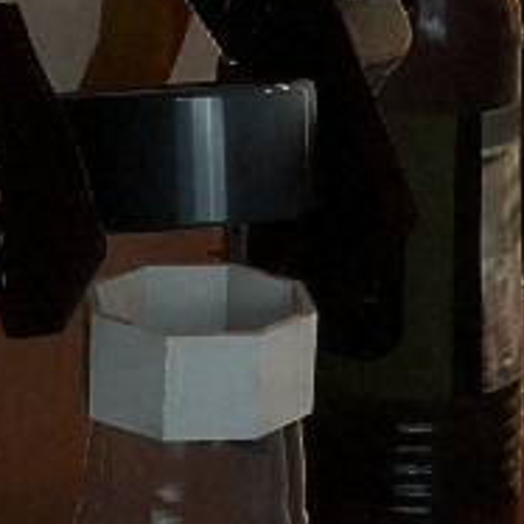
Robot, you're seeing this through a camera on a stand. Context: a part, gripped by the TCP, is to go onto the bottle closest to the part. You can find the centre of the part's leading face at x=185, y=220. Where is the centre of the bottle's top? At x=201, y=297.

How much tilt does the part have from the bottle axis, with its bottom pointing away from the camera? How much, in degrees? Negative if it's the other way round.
-13
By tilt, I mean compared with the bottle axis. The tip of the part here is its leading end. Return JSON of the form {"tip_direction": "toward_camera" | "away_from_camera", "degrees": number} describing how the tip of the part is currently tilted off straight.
{"tip_direction": "toward_camera", "degrees": 13}
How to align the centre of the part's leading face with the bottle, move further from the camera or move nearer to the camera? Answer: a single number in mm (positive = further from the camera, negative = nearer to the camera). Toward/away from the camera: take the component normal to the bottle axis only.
-8
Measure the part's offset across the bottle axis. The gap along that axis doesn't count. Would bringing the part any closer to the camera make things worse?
No
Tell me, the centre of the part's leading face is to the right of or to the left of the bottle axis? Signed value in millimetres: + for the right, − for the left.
-2
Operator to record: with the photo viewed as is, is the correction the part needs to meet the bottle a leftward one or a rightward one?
Rightward
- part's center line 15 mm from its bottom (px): x=174, y=103
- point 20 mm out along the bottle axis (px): x=207, y=145
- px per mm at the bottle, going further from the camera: 2.6
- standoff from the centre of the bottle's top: 8 mm
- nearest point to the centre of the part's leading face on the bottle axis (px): x=203, y=240
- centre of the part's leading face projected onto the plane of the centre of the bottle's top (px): x=183, y=276
